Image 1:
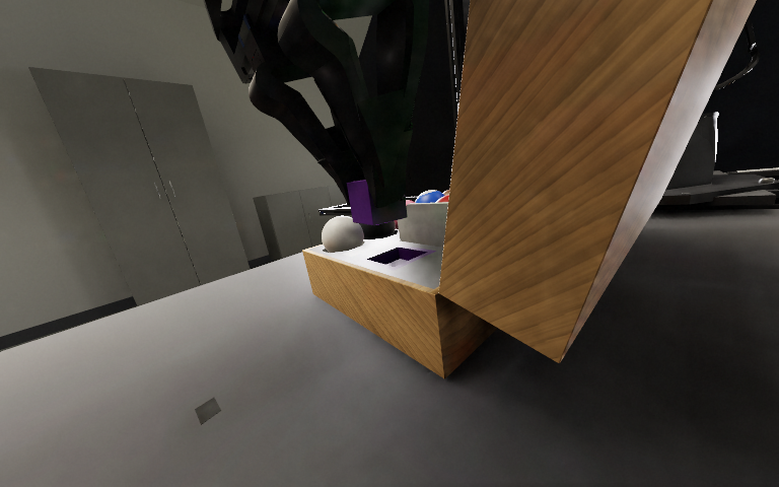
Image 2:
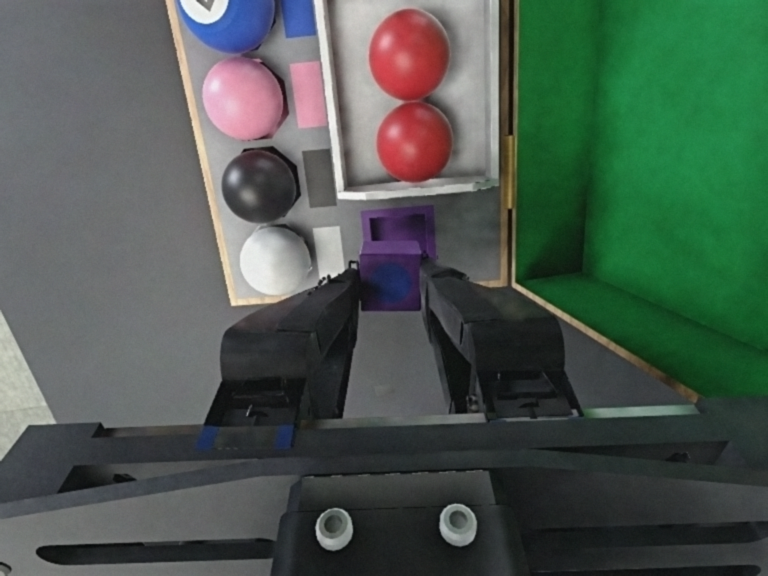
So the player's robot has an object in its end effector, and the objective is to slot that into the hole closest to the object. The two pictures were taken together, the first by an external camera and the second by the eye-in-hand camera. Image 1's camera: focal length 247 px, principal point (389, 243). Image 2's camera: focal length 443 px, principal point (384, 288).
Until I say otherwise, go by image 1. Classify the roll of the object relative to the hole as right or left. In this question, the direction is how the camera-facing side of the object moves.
left
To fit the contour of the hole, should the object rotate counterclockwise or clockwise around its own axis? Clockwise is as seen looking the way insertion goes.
counterclockwise
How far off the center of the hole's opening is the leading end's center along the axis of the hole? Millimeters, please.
21 mm
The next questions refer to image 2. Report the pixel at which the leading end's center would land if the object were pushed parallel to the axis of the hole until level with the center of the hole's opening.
(390, 253)
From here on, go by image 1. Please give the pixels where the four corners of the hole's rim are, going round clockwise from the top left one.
(365, 259), (398, 246), (428, 252), (393, 267)
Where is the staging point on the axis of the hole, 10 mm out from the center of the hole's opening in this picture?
(393, 238)
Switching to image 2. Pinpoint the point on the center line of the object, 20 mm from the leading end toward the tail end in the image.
(390, 281)
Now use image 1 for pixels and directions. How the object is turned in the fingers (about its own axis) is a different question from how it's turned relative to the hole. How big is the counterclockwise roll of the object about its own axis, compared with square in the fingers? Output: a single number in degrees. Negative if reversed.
-2
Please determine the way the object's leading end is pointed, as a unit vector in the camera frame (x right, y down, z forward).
[0.12, 0.96, 0.25]
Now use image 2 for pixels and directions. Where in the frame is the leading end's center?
(390, 267)
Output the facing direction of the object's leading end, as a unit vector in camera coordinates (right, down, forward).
[0.01, -0.31, 0.95]
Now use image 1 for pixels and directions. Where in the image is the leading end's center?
(379, 220)
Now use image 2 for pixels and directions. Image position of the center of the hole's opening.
(399, 243)
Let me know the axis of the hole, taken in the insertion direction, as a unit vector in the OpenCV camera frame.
[0.03, -0.33, 0.94]
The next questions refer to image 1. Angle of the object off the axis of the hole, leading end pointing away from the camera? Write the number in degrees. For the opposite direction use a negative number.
0
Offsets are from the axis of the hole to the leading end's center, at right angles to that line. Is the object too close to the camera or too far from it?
Too far
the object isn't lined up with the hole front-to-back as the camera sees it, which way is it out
back, away from the camera
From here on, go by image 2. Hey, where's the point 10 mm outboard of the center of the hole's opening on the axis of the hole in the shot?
(399, 249)
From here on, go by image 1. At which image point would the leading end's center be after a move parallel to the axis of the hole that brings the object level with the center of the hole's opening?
(385, 256)
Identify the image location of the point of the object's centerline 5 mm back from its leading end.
(378, 211)
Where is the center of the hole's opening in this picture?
(396, 255)
